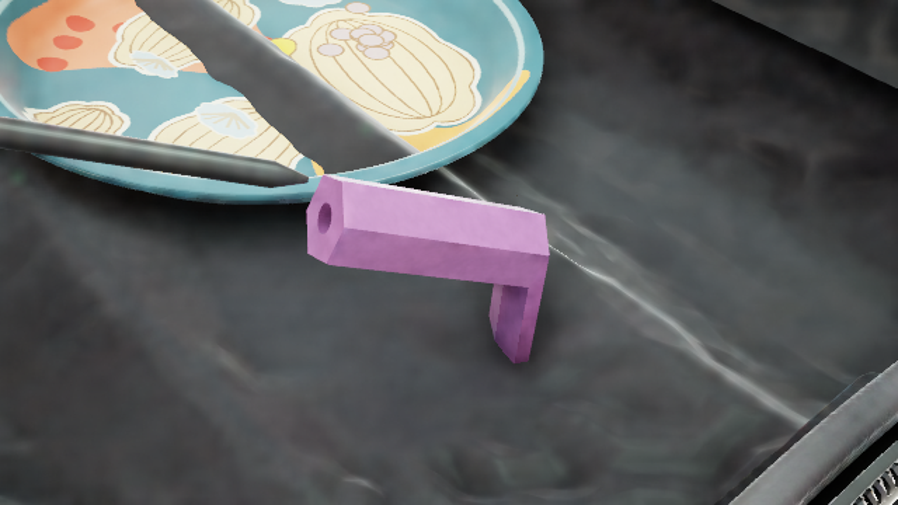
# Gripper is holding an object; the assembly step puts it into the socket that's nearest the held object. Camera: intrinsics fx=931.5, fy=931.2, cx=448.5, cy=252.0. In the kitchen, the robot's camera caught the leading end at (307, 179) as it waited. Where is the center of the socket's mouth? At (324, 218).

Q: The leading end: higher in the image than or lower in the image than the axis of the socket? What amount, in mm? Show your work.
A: Leading end at (307, 179), socket at (324, 218)
Gap along the axis ≈ 3.3 mm
Pushed straight in, it lands at (322, 182)
Its miss has a component of 35.5 px toward the top of the picture
Scale that way ≈ 5.17 px/mm
Offset = 35.5 / 5.17 = 6.9 mm
Final answer: 6.9 mm higher

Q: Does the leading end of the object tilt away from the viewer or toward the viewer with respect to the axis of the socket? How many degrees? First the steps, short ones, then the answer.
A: If it were straight, the object would be seen about 67° from end-on
It's seen about 72° from end-on
Its tail end leans 72 - 67 = 5° away from the viewer, so its leading end points toward the viewer
Final answer: 5 degrees toward

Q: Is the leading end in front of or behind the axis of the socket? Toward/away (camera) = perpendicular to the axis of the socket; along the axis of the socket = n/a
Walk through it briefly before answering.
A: Leading end at (307, 179), socket at (324, 218)
Gap along the axis ≈ 3.3 mm
Pushed straight in, it lands at (322, 182)
Its miss has a component of 6.9 px away from the viewer
Scale that way ≈ 2.14 px/mm
Offset = 6.9 / 2.14 = 3.2 mm
Final answer: behind

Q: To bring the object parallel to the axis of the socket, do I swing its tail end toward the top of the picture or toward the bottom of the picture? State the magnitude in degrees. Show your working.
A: Leading end at (307, 179)
30 mm back along its center line: (147, 155)
If it were straight, that would be at (150, 153)
The difference has a component of 1.4 px toward the bottom of the picture
At about 5.66 px/mm, that's 1.4 / 5.66 = 0.2 mm
Its tail end leans asin(0.2 / 30) = 0° that way
Final answer: 0 degrees
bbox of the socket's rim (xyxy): [317, 202, 331, 234]
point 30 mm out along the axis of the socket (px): (168, 196)
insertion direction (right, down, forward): [0.84, 0.11, 0.53]
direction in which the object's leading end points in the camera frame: [0.88, 0.11, 0.46]
